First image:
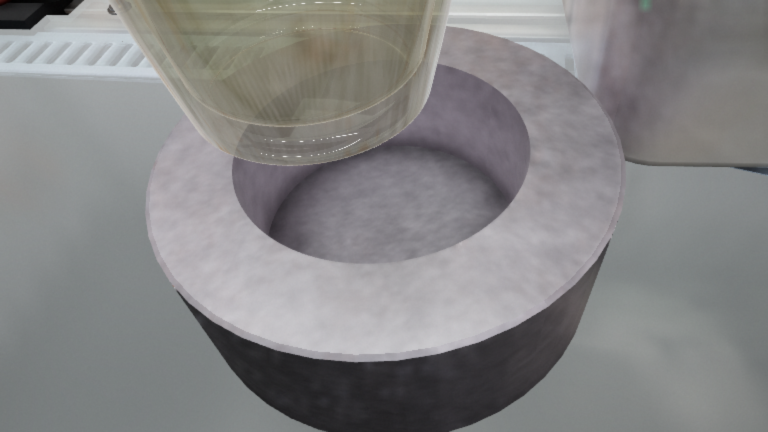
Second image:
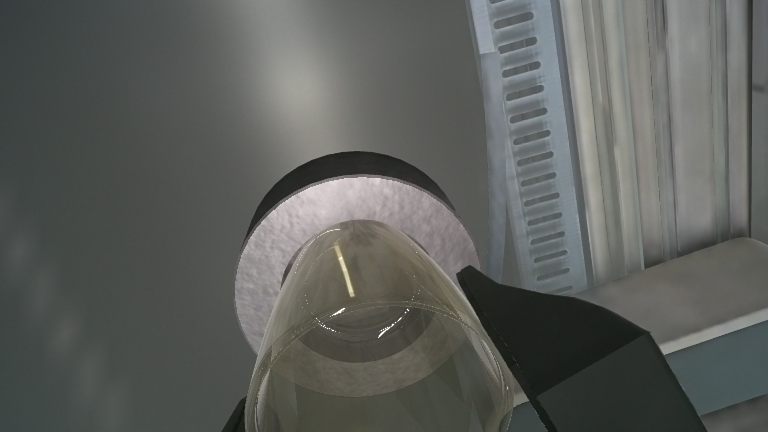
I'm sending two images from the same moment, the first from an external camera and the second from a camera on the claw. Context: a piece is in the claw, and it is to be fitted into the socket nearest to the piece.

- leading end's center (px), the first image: [311, 86]
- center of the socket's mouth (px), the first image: [378, 143]
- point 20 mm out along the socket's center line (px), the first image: [369, 71]
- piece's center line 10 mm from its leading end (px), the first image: [304, 47]
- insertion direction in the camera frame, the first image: [0.09, 0.65, 0.75]
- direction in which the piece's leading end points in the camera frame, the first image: [0.06, 0.66, 0.75]
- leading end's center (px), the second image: [359, 280]
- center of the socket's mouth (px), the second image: [360, 295]
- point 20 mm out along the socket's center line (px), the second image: [363, 319]
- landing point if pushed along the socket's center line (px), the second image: [357, 265]
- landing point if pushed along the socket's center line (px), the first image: [322, 133]
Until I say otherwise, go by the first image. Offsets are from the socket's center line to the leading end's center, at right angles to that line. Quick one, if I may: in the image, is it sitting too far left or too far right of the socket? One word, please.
left
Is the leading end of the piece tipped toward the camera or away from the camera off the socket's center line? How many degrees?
0.6 deg toward
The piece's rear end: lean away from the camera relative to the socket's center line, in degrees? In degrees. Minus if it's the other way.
0.6
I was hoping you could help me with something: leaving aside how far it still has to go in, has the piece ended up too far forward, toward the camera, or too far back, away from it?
back
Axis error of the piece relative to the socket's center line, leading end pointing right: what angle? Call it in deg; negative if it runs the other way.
-1.6
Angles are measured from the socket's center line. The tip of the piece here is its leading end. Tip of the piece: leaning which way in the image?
Left
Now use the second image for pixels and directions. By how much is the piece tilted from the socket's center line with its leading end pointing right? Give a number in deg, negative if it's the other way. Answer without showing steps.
-1.3
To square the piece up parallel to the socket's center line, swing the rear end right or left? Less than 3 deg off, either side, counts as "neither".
neither
